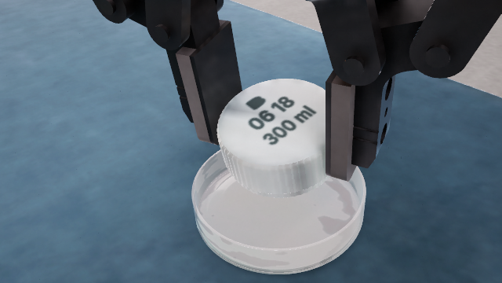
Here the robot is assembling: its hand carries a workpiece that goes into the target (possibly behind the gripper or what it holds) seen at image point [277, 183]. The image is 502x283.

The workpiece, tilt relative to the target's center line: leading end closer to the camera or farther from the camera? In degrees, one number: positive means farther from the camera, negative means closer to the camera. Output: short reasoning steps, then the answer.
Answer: Leading end at (283, 152)
10 mm back along its center line: (280, 132)
If it were straight, that would be at (283, 128)
The difference has a component of 3.3 px closer to the camera
At about 1.72 px/mm, that's 3.3 / 1.72 = 1.9 mm
Its tail end leans asin(1.9 / 10) = 11° that way, so its leading end points farther from the camera
So: 11
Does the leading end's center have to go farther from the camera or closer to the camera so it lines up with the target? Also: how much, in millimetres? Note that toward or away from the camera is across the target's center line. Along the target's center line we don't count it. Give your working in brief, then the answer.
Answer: Leading end at (283, 152), target at (277, 183)
Gap along the axis ≈ 8.6 mm
Pushed straight in, it lands at (284, 171)
Its miss has a component of 11.7 px farther from the camera
Scale that way ≈ 1.85 px/mm
Offset = 11.7 / 1.85 = 6.3 mm
So: closer, 6.3 mm
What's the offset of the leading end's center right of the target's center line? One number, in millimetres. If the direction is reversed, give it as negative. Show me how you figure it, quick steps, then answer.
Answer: Leading end at (283, 152), target at (277, 183)
Gap along the axis ≈ 8.6 mm
Pushed straight in, it lands at (284, 171)
Its miss has a component of 6.8 px right
Scale that way ≈ 2.84 px/mm
Offset = 6.8 / 2.84 = 2.4 mm
So: 2.4
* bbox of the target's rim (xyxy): [194, 135, 363, 247]
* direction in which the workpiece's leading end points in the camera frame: [0.16, 0.67, 0.72]
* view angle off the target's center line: 49°
